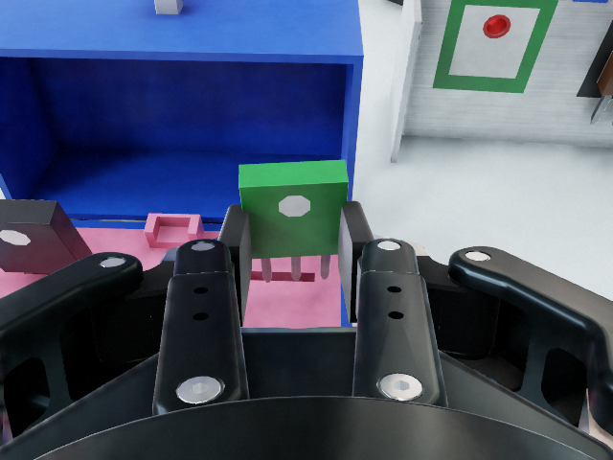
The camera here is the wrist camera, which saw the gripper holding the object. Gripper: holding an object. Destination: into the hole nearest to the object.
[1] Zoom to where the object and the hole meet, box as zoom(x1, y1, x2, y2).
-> zoom(200, 140, 410, 350)
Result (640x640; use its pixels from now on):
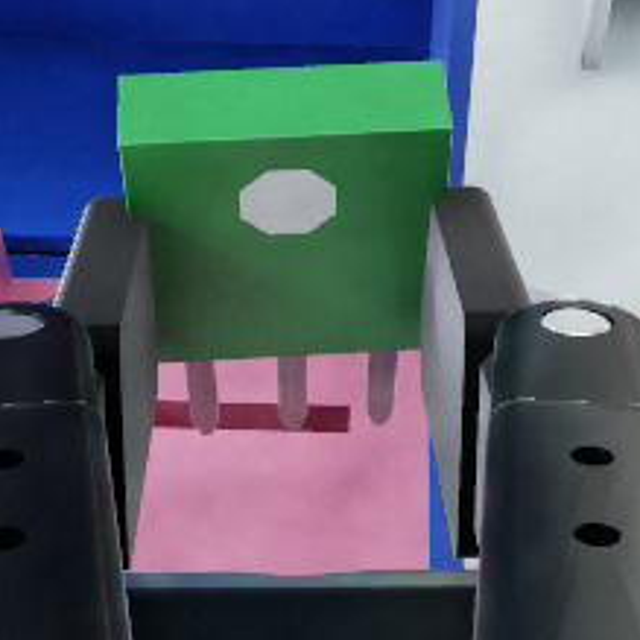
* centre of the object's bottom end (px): (293, 426)
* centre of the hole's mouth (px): (248, 416)
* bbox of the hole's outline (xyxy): [146, 400, 350, 432]
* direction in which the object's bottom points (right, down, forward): [0.00, 0.62, 0.78]
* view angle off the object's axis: 33.2 degrees
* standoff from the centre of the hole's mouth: 8.0 mm
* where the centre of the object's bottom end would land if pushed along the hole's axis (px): (294, 463)
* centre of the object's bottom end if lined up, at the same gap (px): (246, 379)
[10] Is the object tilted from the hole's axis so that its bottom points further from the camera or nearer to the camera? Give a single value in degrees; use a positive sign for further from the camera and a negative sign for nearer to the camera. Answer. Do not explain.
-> -0.3
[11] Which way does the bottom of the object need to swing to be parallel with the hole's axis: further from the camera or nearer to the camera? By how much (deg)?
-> 0.3 degrees further
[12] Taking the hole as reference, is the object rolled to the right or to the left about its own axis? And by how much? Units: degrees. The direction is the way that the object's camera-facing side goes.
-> 5.6 degrees right
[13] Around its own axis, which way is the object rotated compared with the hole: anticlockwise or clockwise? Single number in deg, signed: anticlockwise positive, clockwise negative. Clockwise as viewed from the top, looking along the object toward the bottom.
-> 5.6
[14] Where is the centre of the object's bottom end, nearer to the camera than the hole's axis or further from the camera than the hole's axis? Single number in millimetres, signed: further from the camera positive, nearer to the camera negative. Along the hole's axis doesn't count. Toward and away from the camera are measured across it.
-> -6.9
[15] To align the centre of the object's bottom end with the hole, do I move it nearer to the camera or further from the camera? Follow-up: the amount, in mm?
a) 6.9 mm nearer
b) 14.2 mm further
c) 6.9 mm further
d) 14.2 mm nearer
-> c
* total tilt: 0.3 degrees
